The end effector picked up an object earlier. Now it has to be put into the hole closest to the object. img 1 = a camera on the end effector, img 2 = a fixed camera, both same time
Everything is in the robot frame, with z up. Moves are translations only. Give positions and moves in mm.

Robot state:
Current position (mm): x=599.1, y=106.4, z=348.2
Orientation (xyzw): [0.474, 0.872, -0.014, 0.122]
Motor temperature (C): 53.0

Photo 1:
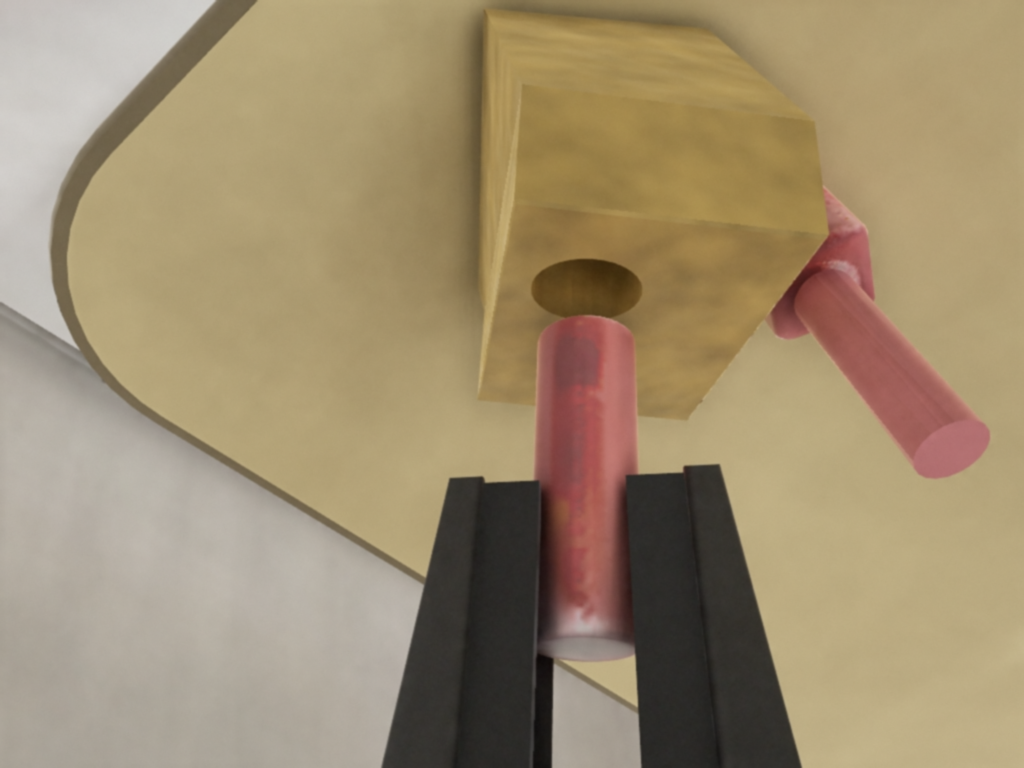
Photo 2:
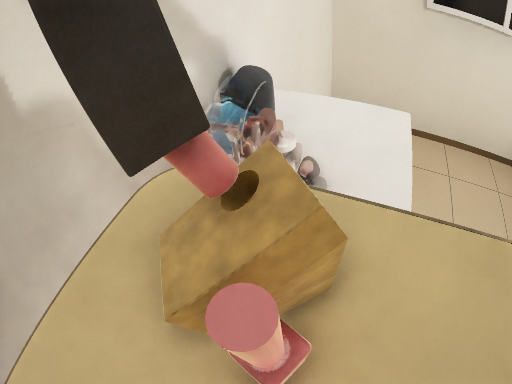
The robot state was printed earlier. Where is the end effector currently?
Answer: x=599.1, y=106.4, z=348.2
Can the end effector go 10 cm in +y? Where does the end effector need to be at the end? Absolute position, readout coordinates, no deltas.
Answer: x=599.1, y=206.4, z=348.2
